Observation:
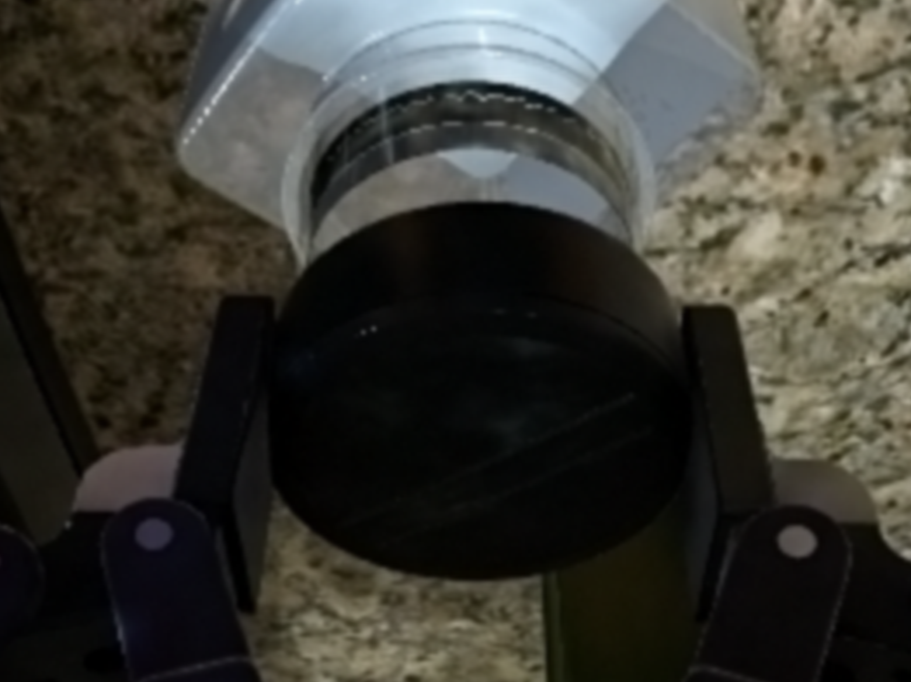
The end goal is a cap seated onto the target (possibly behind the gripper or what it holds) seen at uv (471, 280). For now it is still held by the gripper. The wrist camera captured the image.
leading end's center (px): [478, 353]
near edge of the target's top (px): [466, 139]
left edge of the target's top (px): [296, 285]
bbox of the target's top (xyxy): [296, 139, 646, 398]
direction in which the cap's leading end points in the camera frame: [0.04, -0.60, 0.80]
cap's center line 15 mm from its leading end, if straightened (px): [480, 437]
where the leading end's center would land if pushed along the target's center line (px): [476, 296]

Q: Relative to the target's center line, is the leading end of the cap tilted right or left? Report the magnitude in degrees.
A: right, 0.9 degrees

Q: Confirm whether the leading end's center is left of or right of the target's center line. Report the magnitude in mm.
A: right, 1 mm

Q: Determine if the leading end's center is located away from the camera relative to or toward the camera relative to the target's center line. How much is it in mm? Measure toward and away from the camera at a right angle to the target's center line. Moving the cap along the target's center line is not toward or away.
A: away, 3 mm

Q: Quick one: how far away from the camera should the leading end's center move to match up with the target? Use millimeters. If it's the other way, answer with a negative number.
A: -3
